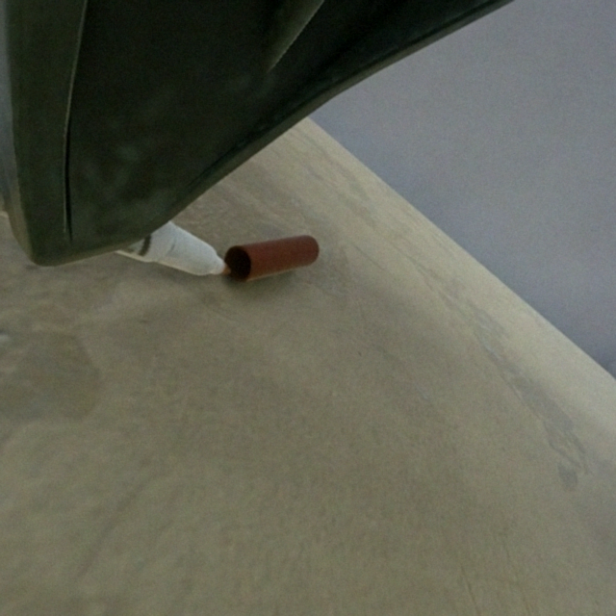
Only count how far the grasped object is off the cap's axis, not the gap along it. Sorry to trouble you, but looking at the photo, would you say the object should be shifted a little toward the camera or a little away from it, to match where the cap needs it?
toward
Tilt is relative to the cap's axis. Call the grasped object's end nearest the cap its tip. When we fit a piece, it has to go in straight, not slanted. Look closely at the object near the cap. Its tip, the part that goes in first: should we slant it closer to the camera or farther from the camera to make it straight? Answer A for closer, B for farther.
A
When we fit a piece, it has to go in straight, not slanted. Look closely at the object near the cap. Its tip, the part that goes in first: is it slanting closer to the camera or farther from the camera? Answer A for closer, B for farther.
B
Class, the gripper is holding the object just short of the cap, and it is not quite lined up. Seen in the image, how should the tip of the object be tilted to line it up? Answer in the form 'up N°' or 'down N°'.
up 16°
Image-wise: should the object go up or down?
Up
